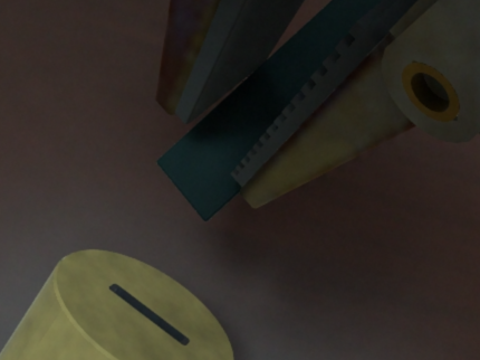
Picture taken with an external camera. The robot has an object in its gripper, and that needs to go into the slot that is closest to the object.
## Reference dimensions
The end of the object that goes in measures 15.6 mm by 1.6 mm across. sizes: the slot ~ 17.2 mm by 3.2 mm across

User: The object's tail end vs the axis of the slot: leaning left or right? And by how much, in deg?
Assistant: 13° right

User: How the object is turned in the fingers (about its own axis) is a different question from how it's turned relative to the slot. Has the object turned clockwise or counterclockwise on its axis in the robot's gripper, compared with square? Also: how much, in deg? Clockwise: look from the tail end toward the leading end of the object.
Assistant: 14° clockwise

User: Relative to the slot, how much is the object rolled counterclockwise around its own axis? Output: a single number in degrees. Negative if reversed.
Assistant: -11

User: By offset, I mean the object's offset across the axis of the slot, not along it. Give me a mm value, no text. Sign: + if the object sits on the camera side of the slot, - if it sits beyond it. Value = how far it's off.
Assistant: 2.3

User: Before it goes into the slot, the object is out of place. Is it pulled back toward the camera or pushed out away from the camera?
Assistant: Pulled back

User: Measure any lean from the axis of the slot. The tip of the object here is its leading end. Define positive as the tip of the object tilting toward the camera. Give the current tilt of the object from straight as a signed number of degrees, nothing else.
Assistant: 8

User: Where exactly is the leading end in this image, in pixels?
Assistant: (180, 192)

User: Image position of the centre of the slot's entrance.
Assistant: (149, 314)

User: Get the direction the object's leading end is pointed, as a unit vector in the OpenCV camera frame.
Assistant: [-0.74, 0.66, 0.09]

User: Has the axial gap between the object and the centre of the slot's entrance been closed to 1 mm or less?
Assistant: no

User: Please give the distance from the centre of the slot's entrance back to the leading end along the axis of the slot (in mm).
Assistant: 26.2

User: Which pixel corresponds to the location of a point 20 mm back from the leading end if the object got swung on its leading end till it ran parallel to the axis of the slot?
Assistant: (238, 106)

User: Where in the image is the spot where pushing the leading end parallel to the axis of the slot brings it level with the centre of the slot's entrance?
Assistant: (110, 295)
